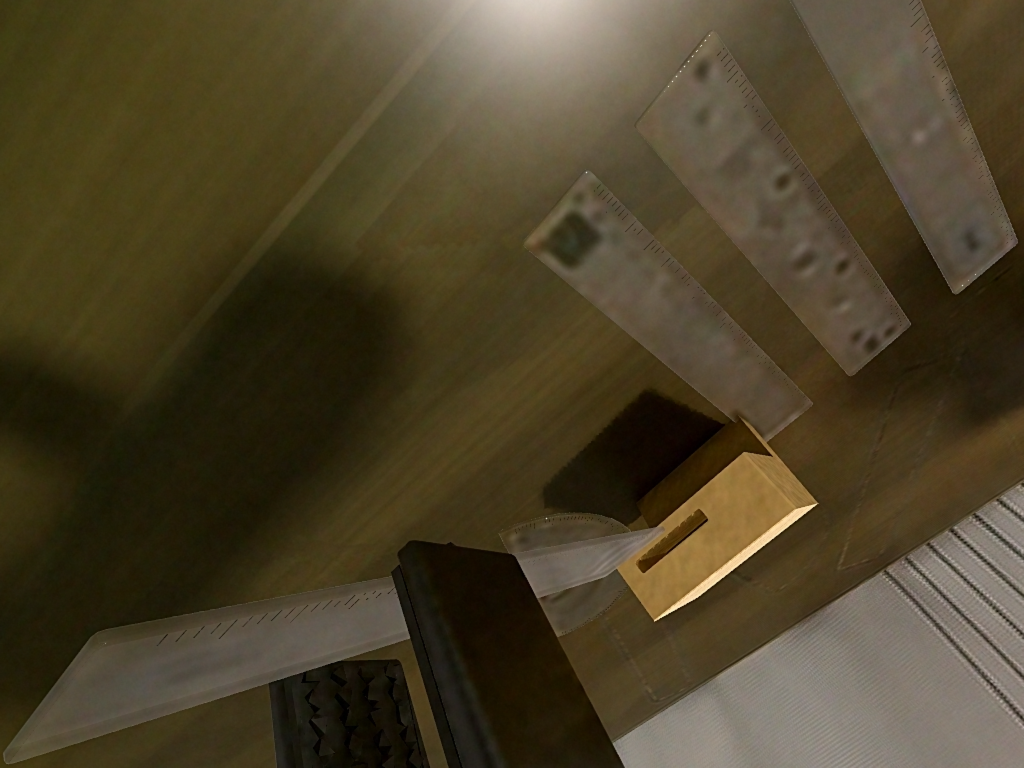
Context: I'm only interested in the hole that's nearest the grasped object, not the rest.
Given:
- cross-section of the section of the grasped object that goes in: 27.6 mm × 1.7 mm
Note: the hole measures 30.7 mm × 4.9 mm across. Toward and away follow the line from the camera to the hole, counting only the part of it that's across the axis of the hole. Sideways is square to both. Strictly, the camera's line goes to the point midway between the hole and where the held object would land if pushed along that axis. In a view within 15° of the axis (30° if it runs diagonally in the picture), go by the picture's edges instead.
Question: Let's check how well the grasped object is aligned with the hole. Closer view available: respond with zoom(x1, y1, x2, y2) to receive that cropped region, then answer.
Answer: zoom(500, 410, 760, 670)
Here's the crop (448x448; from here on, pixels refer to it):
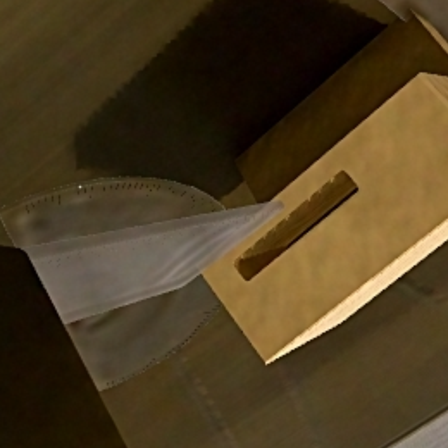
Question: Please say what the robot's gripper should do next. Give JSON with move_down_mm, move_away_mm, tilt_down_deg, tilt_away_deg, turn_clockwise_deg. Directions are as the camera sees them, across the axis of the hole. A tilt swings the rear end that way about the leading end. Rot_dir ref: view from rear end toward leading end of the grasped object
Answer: {"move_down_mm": -0.2, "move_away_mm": -7.6, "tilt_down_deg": 0, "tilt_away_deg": -1, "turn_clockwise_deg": -3}
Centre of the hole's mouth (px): (294, 227)
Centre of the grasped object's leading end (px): (231, 244)
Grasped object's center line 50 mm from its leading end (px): (98, 278)
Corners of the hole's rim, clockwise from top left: (231, 262), (343, 168), (360, 188), (246, 283)
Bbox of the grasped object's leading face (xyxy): [179, 200, 286, 286]
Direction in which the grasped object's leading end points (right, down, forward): [0.57, 0.13, 0.81]
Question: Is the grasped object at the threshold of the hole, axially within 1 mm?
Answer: No
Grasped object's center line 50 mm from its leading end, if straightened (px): (103, 277)
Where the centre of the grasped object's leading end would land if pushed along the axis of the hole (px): (259, 236)
